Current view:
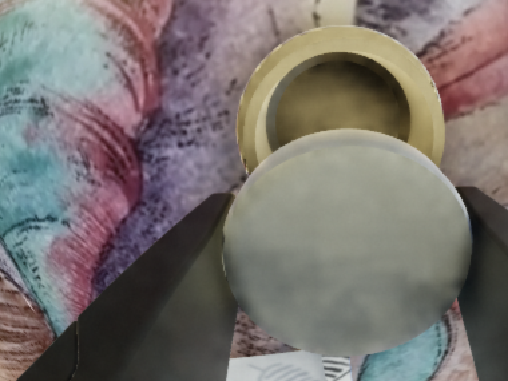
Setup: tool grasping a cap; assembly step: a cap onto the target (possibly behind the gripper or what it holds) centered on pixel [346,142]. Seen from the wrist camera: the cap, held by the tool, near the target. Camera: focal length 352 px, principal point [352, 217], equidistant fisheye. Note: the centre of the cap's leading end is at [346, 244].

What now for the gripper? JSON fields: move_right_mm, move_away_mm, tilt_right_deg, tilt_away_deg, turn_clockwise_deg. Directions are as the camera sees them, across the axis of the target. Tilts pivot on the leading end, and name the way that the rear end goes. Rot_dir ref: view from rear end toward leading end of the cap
{"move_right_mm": 4.2, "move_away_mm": -15.8, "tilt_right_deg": 3, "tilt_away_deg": 1, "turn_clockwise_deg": 0}
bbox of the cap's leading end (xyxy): [232, 127, 458, 328]
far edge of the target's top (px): [368, 231]
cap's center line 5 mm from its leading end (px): [348, 260]
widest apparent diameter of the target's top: 203 px
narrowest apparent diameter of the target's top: 194 px
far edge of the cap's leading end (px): [370, 325]
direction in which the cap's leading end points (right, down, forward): [-0.06, -0.44, 0.90]
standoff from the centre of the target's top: 4.4 mm
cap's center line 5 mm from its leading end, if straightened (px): [350, 260]
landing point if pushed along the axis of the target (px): [344, 231]
